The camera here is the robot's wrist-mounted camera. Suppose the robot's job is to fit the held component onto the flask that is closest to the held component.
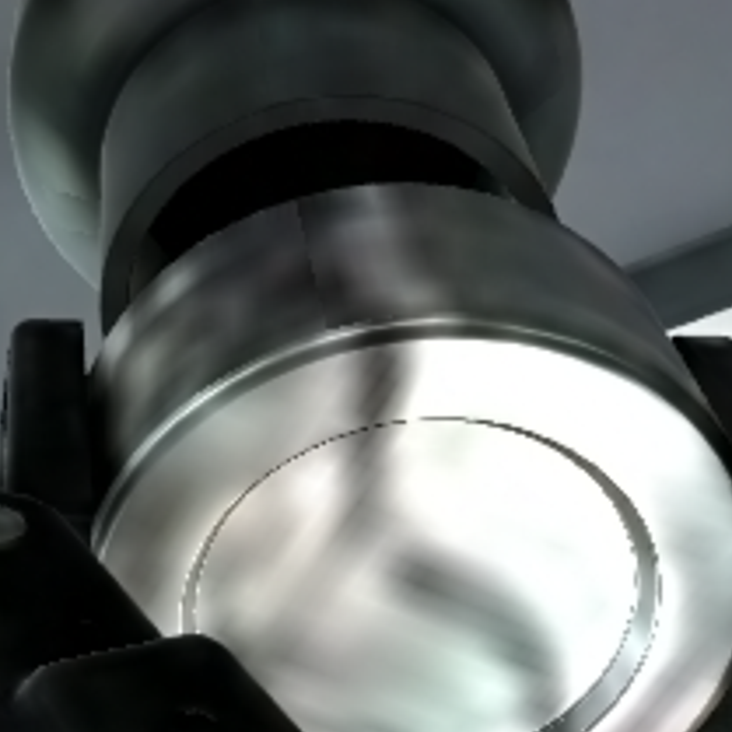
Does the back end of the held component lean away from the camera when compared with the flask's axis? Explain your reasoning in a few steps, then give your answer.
If it were straight, the held component would be seen about 38° from end-on
It's seen about 35° from end-on
Its back end leans 38 - 35 = 3° toward the camera, so its leading end points away from the camera
So: No
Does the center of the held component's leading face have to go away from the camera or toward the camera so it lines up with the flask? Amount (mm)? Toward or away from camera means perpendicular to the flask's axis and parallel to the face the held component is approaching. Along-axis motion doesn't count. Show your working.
Leading end at [375, 454], flask at [334, 306]
Gap along the axis ≈ 22.1 mm
Pushed straight on, it lands at [346, 324]
Its miss has a component of 20.2 px away from the camera
Scale that way ≈ 8.18 px/mm
Offset = 20.2 / 8.18 = 2.5 mm
So: 2.5 mm toward
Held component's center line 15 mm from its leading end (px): [402, 555]
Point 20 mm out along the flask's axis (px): [358, 421]
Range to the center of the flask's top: 18.3 cm
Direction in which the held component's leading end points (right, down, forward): [-0.02, -0.44, 0.90]
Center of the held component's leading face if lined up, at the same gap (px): [361, 434]
